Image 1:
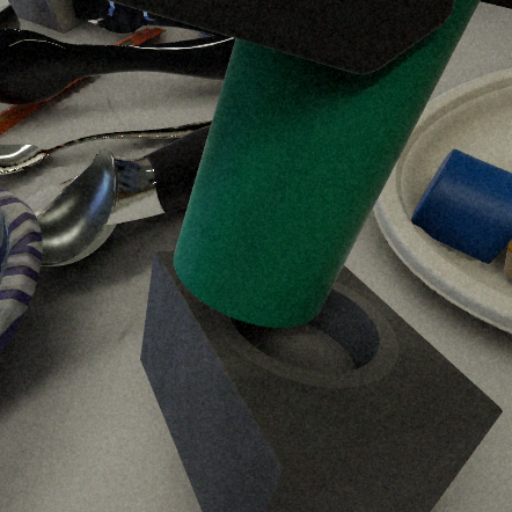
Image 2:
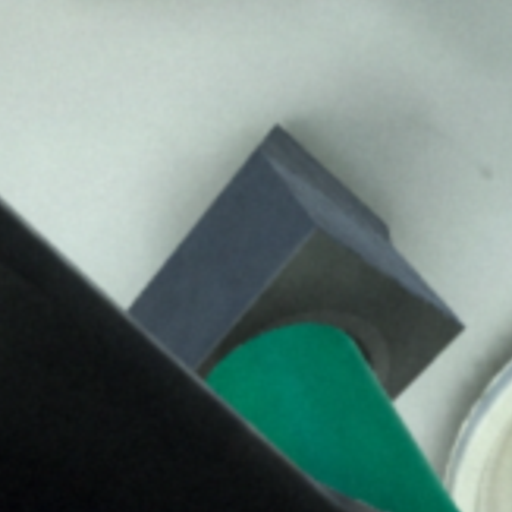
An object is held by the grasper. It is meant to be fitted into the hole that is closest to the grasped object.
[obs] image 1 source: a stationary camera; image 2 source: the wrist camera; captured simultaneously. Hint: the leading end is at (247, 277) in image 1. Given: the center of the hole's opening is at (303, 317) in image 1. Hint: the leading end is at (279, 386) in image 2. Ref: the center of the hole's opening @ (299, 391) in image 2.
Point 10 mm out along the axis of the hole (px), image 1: (317, 276)
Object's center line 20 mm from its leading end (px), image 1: (285, 181)
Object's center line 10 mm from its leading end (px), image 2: (301, 434)
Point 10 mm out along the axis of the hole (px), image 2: (318, 430)
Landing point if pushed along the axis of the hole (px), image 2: (265, 354)
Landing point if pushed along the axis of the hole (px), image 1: (239, 311)

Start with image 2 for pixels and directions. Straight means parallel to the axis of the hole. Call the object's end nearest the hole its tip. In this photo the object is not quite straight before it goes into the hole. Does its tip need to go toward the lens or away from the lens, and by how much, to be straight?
Away from the lens, 6.2°

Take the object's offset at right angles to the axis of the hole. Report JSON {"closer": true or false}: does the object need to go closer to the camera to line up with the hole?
{"closer": false}

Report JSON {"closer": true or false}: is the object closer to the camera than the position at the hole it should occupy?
{"closer": true}

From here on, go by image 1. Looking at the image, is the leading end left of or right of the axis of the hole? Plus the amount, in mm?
12.5 mm left

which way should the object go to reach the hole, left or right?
right
